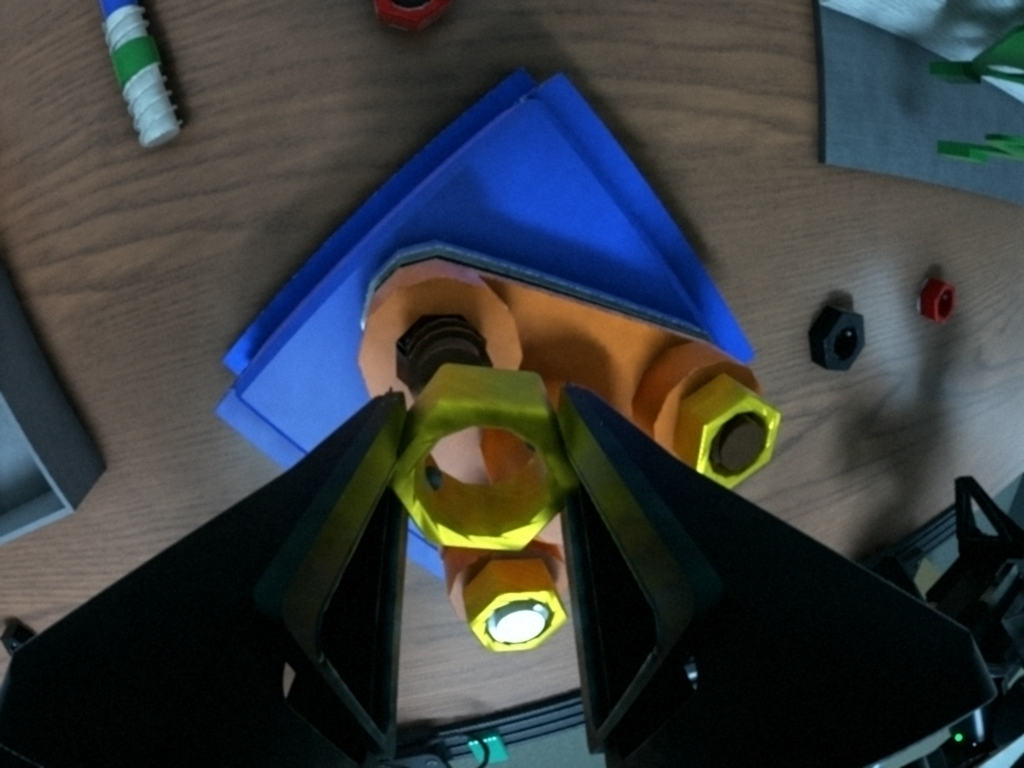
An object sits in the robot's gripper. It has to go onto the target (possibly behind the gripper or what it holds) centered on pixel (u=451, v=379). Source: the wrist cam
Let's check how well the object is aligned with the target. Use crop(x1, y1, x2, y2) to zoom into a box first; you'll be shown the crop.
crop(340, 260, 620, 540)
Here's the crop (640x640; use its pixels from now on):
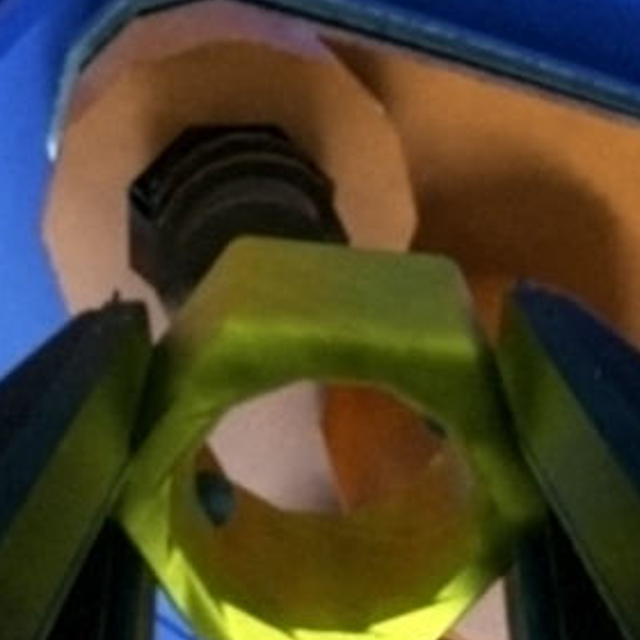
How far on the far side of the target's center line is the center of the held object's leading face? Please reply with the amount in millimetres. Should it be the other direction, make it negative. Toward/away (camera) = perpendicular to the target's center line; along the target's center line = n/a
5
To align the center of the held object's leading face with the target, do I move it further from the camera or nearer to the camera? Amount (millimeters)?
Nearer, 5 mm
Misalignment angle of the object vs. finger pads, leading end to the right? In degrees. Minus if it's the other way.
0
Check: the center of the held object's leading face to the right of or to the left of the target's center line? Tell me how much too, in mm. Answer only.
Right, 3 mm
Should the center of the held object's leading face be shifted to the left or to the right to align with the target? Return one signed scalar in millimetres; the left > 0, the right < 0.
3
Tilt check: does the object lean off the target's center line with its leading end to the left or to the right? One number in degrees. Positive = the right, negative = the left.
9
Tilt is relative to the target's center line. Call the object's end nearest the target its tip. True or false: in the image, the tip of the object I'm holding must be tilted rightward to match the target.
False
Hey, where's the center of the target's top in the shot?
[253, 273]
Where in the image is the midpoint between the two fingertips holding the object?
[325, 364]
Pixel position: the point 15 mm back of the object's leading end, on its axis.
[327, 506]
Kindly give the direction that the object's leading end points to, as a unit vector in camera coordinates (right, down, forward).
[-0.06, -0.41, 0.91]
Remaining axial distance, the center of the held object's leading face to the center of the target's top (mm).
20 mm
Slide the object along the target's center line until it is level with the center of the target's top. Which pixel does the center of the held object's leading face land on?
[293, 307]
